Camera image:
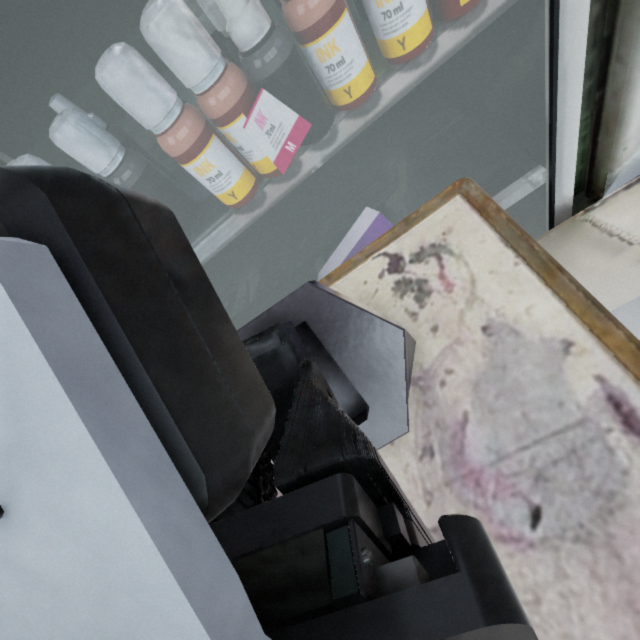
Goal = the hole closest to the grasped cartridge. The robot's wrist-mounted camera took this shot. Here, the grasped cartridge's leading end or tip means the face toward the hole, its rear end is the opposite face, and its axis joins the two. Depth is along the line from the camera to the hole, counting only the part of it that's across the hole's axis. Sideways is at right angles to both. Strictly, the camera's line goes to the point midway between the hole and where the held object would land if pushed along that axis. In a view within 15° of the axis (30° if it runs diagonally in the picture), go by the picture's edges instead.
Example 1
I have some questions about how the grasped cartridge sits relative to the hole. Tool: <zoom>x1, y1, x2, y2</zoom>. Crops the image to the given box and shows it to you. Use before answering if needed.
<zoom>200, 250, 420, 470</zoom>
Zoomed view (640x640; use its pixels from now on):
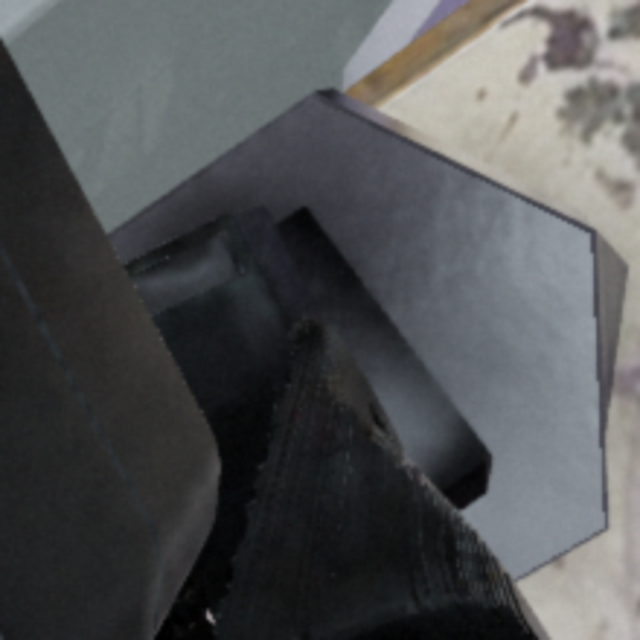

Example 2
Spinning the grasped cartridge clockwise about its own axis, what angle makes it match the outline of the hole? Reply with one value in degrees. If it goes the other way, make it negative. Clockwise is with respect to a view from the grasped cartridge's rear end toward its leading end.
-8

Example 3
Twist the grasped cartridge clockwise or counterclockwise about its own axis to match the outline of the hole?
counterclockwise

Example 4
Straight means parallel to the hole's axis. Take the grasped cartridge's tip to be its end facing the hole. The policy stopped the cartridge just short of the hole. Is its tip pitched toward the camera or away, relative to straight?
Its tip is pitched away from the camera.

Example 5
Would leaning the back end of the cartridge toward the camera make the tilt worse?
Yes

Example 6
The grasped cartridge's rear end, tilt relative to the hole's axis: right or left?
left

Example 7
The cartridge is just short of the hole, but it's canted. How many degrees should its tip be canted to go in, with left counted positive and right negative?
+5°

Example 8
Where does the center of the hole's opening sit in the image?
(336,394)

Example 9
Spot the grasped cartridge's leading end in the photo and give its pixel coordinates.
(269,398)

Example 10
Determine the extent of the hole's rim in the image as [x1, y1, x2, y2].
[165, 206, 487, 574]

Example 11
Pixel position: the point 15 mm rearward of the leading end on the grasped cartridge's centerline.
(245,424)

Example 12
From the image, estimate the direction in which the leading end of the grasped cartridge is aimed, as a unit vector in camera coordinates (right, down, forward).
[0.16, -0.06, 0.99]

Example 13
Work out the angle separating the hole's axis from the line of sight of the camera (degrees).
20

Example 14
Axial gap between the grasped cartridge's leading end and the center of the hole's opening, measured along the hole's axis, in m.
0.0084 m

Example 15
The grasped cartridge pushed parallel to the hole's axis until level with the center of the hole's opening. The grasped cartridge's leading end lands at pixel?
(278,382)

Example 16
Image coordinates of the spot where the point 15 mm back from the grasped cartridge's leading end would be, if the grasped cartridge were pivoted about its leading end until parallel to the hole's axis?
(250,432)

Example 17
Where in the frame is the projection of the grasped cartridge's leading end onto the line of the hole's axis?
(330,411)
